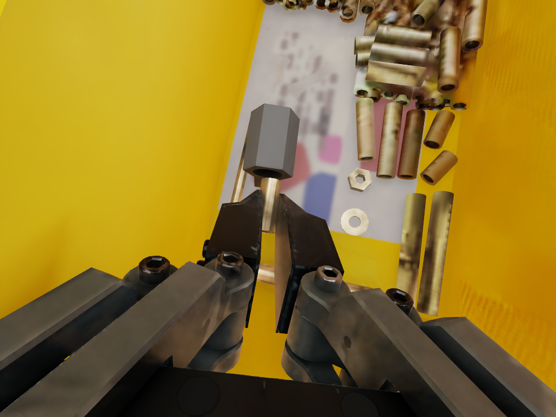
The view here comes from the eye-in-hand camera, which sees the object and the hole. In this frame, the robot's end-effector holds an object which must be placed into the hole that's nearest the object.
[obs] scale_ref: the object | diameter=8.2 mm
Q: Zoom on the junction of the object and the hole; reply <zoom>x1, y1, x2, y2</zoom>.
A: <zoom>220, 140, 320, 240</zoom>
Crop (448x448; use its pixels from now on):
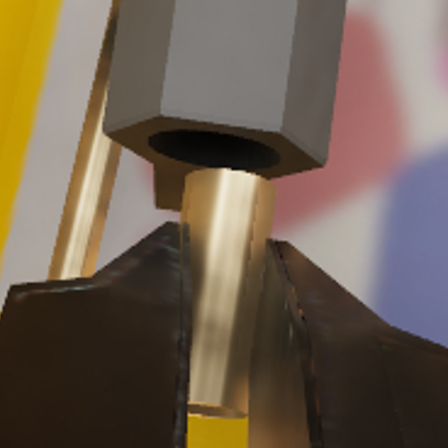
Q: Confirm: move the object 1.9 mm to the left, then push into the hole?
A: No. Tilt the object's rear end 4° away from the viewer, pivoting on its leading end. Then make that move, and slide it straight in.
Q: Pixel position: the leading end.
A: [231, 184]
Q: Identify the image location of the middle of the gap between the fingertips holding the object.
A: [220, 254]
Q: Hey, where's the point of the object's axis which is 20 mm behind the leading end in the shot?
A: [201, 402]
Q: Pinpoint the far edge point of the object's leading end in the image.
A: [229, 198]
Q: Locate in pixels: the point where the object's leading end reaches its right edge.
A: [277, 191]
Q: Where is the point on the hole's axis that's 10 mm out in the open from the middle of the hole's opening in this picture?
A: [199, 258]
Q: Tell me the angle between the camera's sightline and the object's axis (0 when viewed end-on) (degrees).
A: 72°
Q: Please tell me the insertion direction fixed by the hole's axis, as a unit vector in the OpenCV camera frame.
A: [0.13, -0.98, 0.16]
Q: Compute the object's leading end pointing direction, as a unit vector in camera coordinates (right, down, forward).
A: [0.12, -0.97, 0.23]
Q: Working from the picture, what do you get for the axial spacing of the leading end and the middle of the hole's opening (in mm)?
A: 3.0 mm
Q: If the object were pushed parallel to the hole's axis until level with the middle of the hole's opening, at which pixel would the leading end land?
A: [235, 153]
